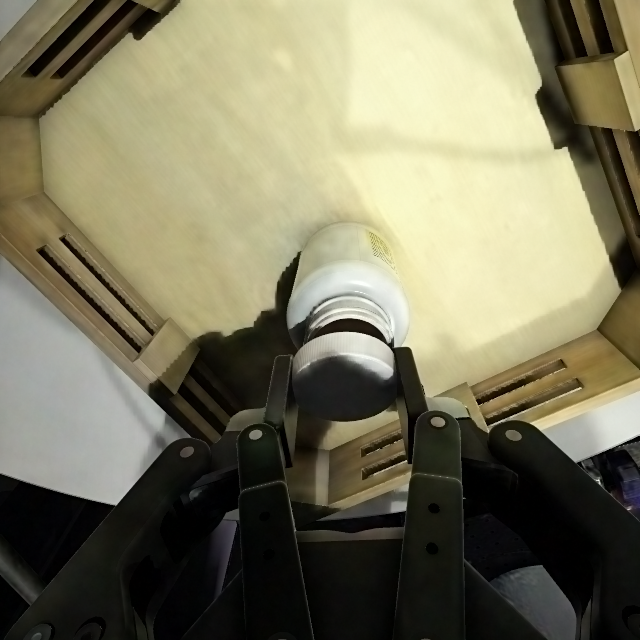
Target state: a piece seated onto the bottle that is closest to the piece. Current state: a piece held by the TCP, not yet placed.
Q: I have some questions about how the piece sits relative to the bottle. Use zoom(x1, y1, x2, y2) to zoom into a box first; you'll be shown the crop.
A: zoom(250, 280, 430, 460)
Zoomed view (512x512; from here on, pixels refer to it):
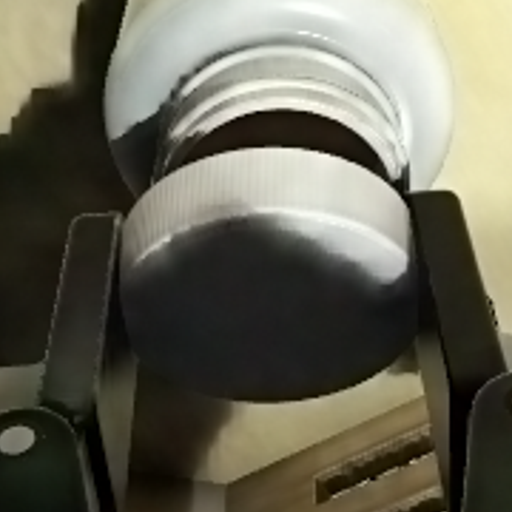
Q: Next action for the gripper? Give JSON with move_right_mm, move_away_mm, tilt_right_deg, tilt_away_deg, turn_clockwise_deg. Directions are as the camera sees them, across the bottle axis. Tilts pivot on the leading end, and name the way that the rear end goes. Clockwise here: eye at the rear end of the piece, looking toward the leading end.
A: {"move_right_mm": 2.0, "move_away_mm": -1.9, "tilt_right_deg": -2, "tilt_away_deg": -15, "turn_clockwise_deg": 0}
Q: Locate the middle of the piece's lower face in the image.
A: (267, 252)
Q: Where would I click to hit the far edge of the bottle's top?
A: (283, 308)
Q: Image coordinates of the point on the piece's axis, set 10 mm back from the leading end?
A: (270, 311)
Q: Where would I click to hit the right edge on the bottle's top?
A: (407, 206)
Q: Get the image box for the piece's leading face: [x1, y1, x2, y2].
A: [120, 146, 417, 341]
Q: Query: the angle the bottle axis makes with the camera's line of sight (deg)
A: 33
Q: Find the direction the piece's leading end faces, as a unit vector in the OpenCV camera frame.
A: [0.00, -0.68, 0.73]
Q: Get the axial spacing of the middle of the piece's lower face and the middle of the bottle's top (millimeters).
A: 8.1
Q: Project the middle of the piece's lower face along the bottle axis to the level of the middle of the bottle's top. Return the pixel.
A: (267, 219)
